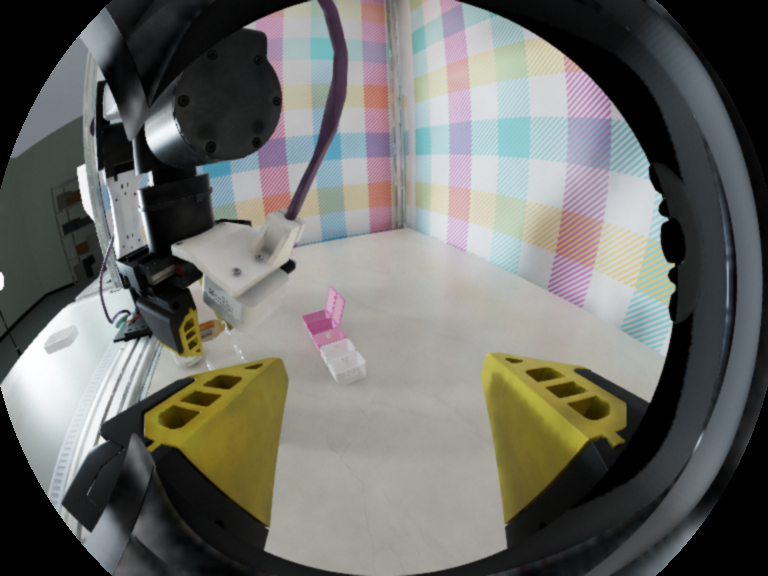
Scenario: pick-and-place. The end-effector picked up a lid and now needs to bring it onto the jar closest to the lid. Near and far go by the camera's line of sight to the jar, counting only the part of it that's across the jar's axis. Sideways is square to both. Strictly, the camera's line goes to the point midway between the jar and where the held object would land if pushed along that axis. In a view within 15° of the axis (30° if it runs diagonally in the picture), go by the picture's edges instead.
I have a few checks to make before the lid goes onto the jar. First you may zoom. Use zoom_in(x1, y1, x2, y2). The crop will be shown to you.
zoom_in(160, 290, 260, 390)
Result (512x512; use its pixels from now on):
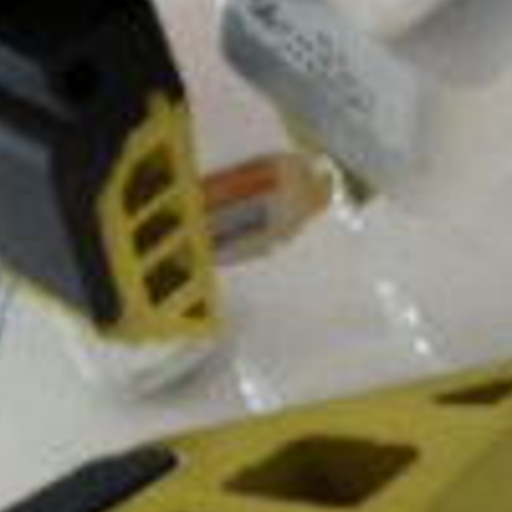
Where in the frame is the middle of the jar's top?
(318, 326)
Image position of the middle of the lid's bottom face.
(270, 270)
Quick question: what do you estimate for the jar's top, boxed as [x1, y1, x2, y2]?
[235, 270, 403, 389]
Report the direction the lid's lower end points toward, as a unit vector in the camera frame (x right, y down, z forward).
[-0.01, 0.89, 0.46]
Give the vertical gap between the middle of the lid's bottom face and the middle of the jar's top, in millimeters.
3.7
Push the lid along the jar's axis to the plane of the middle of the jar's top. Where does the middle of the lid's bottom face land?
(277, 287)
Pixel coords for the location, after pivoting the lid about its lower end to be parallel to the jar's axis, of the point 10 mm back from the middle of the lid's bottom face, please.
(251, 226)
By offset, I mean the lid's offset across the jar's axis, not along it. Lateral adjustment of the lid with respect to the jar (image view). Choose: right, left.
Right
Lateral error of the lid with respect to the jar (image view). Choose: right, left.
Left
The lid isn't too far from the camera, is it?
Yes, it is.
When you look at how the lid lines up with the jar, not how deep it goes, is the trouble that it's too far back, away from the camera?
Yes
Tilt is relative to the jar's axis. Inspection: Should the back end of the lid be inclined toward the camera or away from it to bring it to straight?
The back end should be inclined 3° away from the camera.
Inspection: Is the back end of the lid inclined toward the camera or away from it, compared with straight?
The back end is inclined 3° toward the camera.
